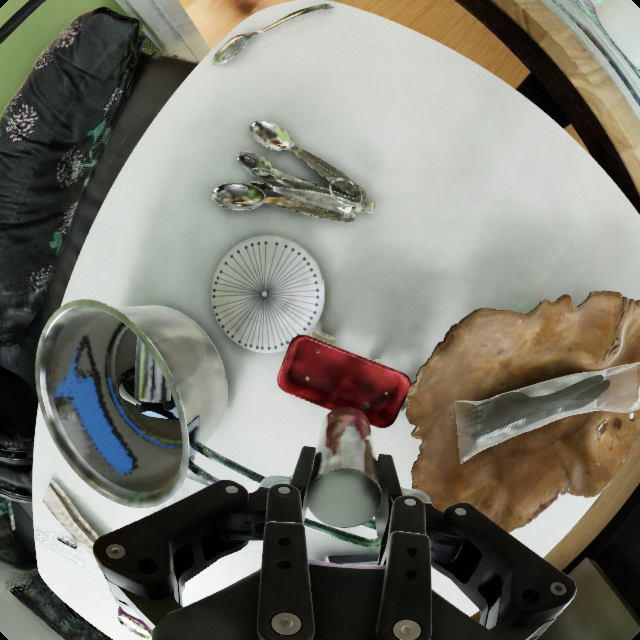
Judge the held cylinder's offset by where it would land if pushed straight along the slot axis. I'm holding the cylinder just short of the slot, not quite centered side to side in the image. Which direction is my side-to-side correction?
Leftward.
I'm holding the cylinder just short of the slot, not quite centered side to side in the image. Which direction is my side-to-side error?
Rightward.
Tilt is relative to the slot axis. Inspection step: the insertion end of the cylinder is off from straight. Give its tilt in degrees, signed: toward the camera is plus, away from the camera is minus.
-3°
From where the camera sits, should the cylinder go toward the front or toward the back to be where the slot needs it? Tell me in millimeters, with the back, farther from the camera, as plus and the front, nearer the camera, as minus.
-20.0 mm
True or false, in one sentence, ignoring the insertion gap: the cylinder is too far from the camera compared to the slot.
True, it is too far from the camera.
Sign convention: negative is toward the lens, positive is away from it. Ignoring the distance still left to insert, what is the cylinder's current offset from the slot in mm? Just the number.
20.0
